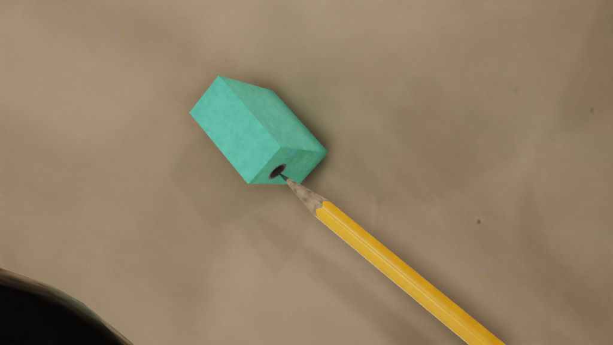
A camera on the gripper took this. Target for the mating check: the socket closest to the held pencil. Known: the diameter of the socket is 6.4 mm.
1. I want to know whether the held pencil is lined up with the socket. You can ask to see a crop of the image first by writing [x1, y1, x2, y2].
[230, 160, 340, 270]
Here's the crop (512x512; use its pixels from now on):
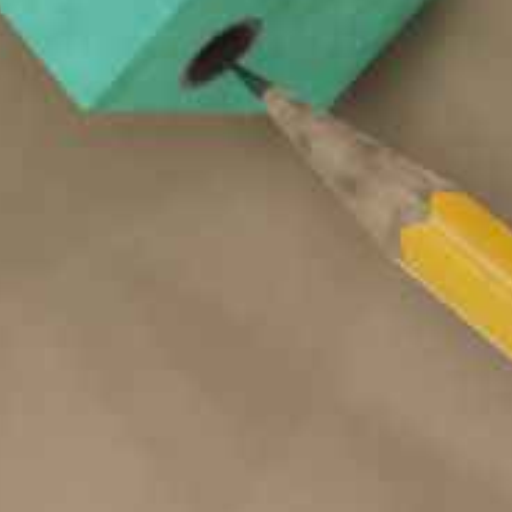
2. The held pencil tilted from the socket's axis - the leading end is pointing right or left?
left
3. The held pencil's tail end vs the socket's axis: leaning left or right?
right
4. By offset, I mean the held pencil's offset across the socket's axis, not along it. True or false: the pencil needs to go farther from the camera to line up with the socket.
True
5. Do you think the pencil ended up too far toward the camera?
Yes
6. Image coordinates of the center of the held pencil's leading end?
(232, 64)
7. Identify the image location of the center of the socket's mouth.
(221, 53)
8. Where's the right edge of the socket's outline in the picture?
(253, 26)
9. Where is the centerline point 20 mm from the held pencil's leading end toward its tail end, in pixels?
(429, 227)
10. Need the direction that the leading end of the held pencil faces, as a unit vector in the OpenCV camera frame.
[-0.73, -0.59, 0.35]
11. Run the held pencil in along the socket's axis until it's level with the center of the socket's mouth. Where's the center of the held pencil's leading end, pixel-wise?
(216, 45)
